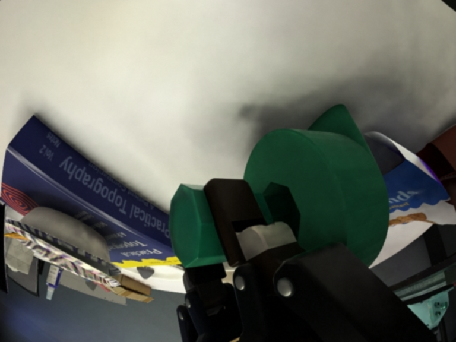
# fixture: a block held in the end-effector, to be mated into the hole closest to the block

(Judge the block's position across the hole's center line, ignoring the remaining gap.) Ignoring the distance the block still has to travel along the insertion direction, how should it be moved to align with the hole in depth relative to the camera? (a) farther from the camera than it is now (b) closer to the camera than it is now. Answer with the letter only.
b
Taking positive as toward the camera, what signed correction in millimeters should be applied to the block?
+10.2 mm
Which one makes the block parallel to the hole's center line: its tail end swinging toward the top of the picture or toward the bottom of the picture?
down
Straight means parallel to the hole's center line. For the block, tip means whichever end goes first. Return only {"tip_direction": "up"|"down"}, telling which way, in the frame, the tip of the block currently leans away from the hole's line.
{"tip_direction": "down"}
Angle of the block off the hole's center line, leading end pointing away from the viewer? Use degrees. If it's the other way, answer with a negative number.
15
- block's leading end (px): (247, 222)
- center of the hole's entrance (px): (277, 217)
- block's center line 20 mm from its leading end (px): (217, 223)
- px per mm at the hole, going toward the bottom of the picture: 1.8
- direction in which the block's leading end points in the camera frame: [0.83, 0.10, 0.55]
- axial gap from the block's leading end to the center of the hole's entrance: 13.1 mm
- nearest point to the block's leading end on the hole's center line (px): (255, 221)
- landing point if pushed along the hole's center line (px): (267, 219)
